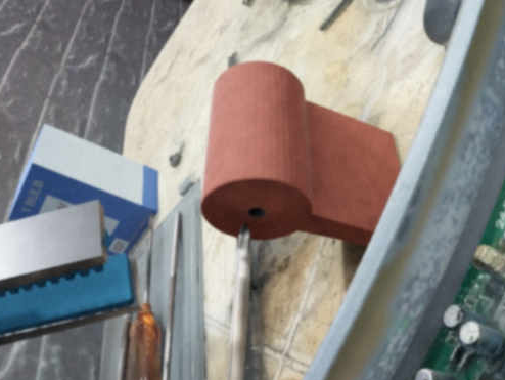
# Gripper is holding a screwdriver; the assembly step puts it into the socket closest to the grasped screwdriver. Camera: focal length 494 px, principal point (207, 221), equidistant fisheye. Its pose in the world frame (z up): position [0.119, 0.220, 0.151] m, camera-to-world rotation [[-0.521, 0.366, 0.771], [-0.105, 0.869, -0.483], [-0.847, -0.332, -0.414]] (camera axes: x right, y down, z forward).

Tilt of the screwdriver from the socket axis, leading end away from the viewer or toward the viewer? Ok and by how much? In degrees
4° toward
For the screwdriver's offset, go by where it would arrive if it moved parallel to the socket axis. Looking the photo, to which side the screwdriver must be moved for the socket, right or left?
Right
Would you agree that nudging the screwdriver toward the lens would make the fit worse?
No
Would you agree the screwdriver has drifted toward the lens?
No
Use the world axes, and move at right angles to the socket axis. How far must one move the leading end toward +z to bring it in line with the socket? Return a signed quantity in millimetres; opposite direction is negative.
-1.3
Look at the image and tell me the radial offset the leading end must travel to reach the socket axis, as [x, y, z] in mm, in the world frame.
[-4.7, -0.3, -1.3]
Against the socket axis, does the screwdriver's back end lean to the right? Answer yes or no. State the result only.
No
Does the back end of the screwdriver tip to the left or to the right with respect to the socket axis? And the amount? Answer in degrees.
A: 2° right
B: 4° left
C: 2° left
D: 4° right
C
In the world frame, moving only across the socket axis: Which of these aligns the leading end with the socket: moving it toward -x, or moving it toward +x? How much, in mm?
4.7 mm -x
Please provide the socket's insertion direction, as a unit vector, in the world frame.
[0.06, -1.00, 0.00]
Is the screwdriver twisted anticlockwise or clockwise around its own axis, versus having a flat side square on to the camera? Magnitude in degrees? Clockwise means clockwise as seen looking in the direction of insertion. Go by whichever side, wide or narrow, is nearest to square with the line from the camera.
Unclear from this view: somewhere between 10° clockwise and 20° anticlockwise. I'd look again from closer, or from another side.
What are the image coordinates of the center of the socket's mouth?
(256, 212)
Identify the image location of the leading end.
(245, 223)
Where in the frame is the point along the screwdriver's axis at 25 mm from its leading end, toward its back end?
(241, 288)
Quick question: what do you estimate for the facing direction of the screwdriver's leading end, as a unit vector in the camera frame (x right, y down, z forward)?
[0.09, -0.88, 0.47]
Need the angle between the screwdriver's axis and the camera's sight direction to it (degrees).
62
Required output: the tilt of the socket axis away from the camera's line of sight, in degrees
57
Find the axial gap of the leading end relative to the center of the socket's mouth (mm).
3.0
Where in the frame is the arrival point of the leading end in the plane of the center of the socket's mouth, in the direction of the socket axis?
(246, 216)
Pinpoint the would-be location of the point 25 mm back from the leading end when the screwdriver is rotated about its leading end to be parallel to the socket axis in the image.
(243, 286)
